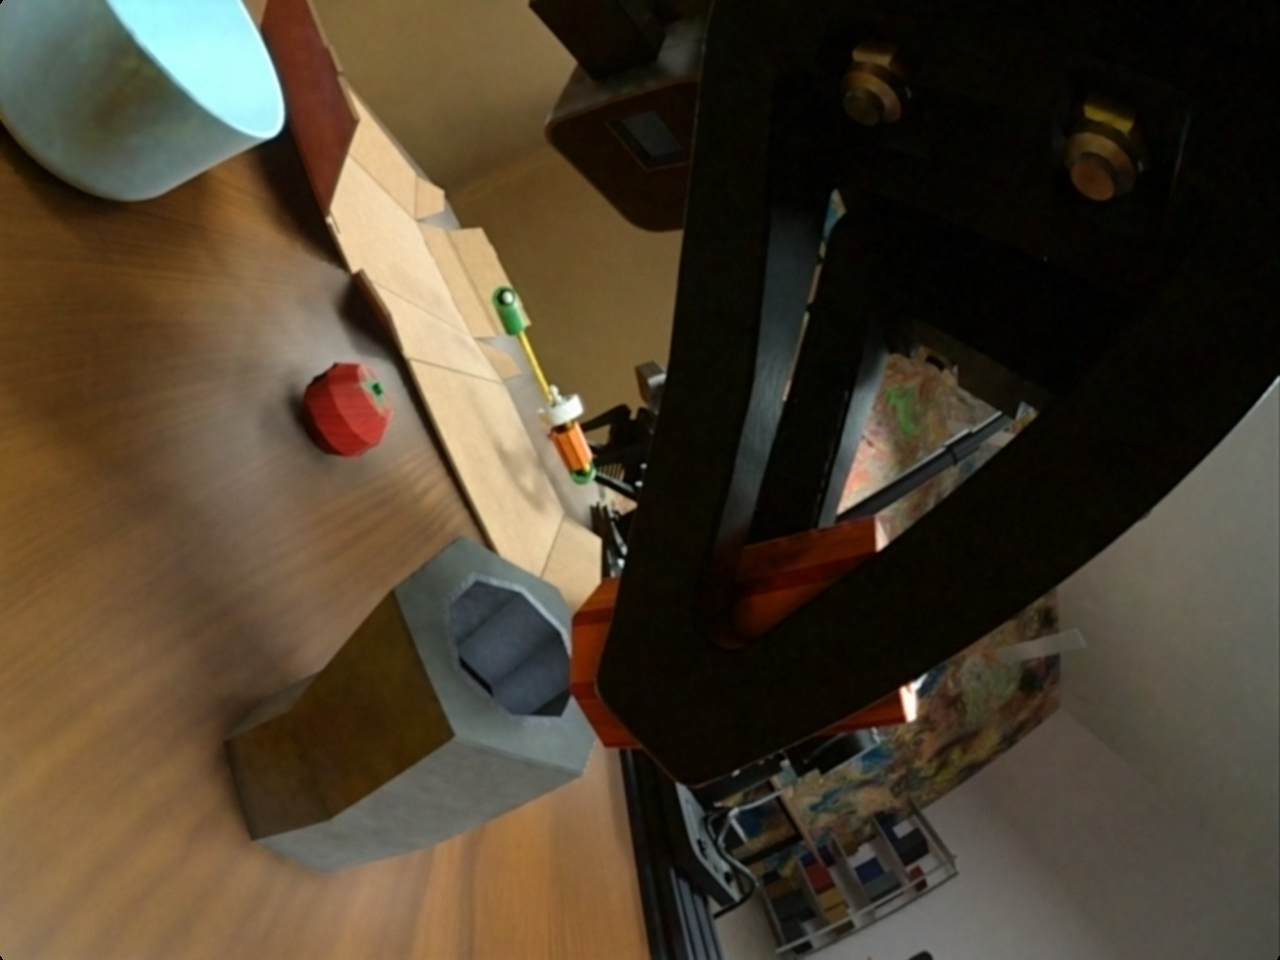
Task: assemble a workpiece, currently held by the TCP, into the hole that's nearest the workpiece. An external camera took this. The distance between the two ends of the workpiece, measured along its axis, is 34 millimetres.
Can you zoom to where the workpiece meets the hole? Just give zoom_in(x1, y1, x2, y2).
zoom_in(310, 400, 810, 900)
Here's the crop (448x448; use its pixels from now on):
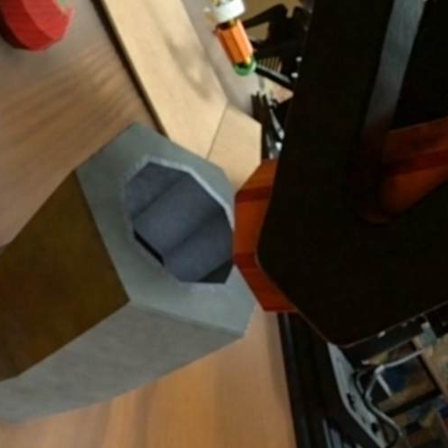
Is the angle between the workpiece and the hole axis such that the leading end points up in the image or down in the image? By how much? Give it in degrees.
Up, 23°
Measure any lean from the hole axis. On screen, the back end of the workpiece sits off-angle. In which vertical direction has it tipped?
Down
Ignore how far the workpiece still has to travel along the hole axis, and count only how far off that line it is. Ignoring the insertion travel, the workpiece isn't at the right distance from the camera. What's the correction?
Move it farther from the camera.
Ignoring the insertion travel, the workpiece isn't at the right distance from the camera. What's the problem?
It's too close to the camera.
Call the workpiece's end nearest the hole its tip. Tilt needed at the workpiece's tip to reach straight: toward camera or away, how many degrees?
Toward, 8°
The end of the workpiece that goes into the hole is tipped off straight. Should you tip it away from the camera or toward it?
toward
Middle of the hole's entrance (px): [185, 221]
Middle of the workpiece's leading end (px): [279, 238]
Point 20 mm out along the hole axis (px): [268, 154]
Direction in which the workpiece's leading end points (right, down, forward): [-0.85, 0.26, 0.46]
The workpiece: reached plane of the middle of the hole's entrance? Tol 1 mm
No
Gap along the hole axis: 15.4 mm
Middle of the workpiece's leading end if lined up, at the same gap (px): [247, 171]
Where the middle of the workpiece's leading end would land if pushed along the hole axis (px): [210, 284]
